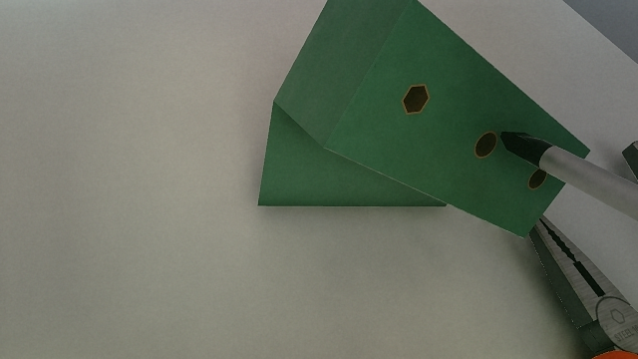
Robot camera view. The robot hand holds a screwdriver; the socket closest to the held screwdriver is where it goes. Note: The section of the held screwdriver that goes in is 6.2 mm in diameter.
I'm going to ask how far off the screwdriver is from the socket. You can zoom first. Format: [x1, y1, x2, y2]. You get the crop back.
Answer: [470, 90, 590, 210]
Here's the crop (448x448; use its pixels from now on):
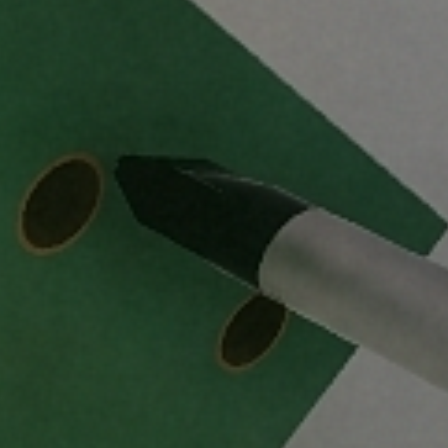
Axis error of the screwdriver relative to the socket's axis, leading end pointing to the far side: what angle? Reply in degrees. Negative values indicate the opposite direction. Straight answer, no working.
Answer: 0
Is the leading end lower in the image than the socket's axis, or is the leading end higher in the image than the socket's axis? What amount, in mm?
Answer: higher, 4.3 mm
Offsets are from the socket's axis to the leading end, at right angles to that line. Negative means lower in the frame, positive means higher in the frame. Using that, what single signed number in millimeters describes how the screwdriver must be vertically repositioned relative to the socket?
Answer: -4.3 mm
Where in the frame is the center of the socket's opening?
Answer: [61, 204]
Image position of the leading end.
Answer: [123, 165]
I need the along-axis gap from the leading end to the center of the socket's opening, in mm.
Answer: 3.0 mm
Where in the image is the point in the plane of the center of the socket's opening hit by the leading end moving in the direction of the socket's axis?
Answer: [92, 150]
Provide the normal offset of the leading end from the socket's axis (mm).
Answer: 4.3 mm
